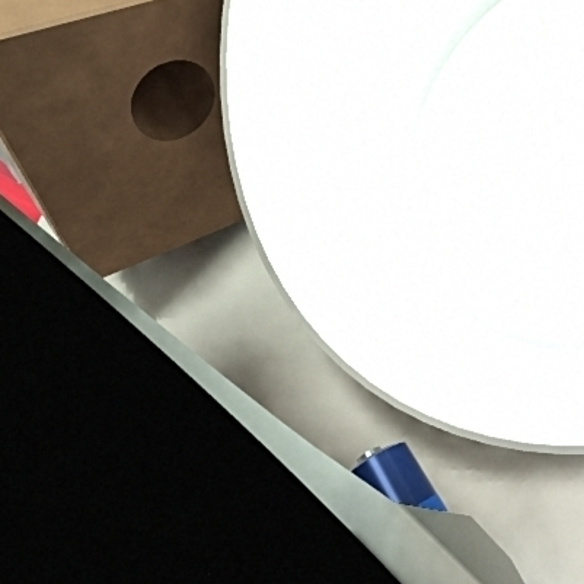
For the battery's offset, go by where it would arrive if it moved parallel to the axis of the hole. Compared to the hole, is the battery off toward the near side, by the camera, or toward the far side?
Toward the near side, 6.6 mm.
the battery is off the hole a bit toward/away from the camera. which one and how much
toward, 6.6 mm
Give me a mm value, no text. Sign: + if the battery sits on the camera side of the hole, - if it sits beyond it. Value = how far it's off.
6.6
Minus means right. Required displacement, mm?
-5.7 mm
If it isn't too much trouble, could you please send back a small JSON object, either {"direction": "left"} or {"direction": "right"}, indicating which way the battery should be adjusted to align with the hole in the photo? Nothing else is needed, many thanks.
{"direction": "right"}
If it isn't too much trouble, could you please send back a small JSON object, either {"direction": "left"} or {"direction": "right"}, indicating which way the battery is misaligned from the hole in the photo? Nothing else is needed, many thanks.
{"direction": "left"}
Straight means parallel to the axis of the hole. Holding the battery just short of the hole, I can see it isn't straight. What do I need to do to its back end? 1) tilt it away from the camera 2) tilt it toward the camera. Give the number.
1
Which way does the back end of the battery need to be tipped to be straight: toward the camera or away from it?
The back end needs to be tipped away from the camera.
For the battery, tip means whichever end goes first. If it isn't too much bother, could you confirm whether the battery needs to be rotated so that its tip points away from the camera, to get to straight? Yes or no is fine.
No
